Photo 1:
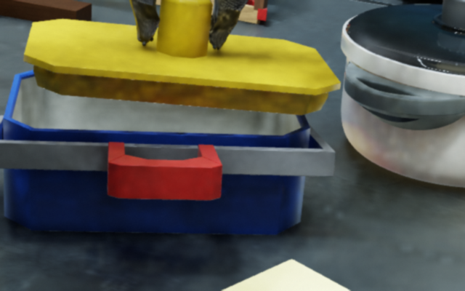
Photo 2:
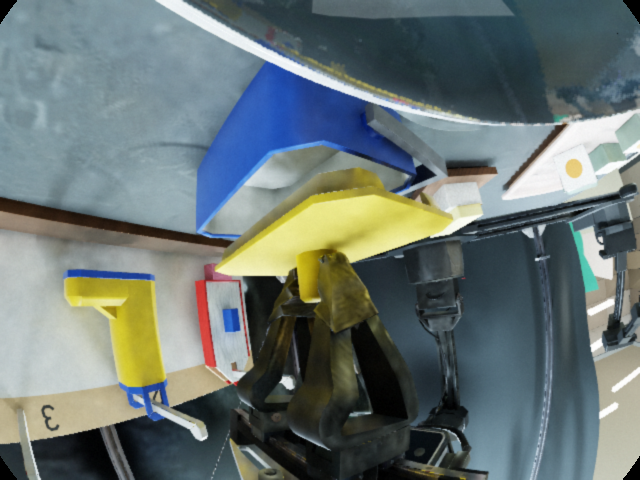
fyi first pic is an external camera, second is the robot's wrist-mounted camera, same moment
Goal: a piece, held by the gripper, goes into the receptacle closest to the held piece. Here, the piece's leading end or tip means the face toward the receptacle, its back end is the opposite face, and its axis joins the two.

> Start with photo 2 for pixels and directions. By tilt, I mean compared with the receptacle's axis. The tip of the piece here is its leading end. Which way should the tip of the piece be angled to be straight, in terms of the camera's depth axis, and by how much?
Toward the camera, 5°
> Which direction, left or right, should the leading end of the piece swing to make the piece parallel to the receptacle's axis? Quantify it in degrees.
1° left
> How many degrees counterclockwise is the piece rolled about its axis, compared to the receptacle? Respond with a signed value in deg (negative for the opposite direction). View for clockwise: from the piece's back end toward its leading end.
1
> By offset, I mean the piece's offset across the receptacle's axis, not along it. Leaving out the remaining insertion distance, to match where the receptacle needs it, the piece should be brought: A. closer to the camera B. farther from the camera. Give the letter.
B
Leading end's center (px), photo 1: (177, 81)
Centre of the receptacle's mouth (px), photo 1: (157, 99)
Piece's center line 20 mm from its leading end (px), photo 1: (183, 34)
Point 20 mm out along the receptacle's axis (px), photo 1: (159, 54)
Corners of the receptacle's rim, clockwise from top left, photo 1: (22, 67), (282, 77), (308, 136), (7, 127)
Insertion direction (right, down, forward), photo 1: [-0.07, 0.92, 0.38]
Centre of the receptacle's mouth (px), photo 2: (289, 211)
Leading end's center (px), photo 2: (314, 229)
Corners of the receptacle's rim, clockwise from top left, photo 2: (293, 137), (422, 181), (288, 239), (196, 236)
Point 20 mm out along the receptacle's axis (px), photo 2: (293, 249)
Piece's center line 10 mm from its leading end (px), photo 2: (316, 248)
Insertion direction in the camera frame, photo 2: [-0.13, -0.97, 0.19]
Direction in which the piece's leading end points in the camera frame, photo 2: [-0.12, -0.96, 0.27]
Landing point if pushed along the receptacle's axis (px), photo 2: (311, 208)
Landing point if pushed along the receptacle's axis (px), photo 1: (176, 108)
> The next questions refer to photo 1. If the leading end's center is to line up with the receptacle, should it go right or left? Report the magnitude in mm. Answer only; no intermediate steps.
8.2 mm left
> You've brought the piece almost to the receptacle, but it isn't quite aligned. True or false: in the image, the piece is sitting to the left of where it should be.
False
